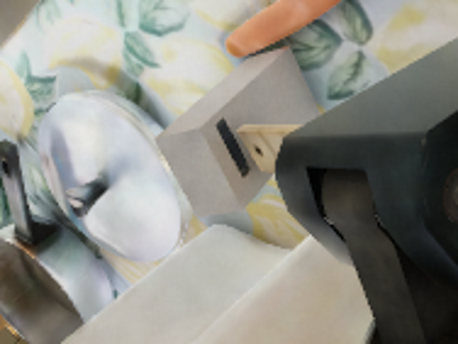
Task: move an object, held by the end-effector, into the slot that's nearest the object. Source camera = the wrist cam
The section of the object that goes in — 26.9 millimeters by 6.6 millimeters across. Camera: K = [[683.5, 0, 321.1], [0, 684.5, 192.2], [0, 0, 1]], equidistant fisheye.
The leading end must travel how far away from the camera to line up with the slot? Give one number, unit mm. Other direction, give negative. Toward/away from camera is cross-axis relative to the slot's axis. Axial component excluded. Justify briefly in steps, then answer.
Leading end at (252, 147), slot at (233, 148)
Gap along the axis ≈ 6.2 mm
Pushed straight in, it lands at (243, 149)
Its miss has a component of 9.3 px further from the camera
Scale that way ≈ 1.22 px/mm
Offset = 9.3 / 1.22 = 7.6 mm
Answer: -7.6
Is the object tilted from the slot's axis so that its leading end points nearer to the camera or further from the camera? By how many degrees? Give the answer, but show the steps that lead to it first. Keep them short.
If it were straight, the object would be seen about 51° from end-on
It's seen about 26° from end-on
Its rear end leans 51 - 26 = 25° nearer to the camera, so its leading end points further from the camera
Answer: 25° further
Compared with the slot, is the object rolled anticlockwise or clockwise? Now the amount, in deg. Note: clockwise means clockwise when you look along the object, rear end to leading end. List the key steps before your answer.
Across its leading end, its midline runs from (240, 128) to (264, 167)
Matched to the slot, that would run from (241, 127) to (263, 167)
So it's rolled about 2° anticlockwise
Answer: 2° anticlockwise
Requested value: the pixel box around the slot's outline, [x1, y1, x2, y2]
[219, 123, 247, 172]
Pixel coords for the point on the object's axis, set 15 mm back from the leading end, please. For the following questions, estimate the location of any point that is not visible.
(265, 148)
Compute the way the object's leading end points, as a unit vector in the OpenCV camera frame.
[-0.53, -0.09, 0.84]
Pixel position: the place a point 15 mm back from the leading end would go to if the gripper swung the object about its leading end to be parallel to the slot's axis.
(274, 143)
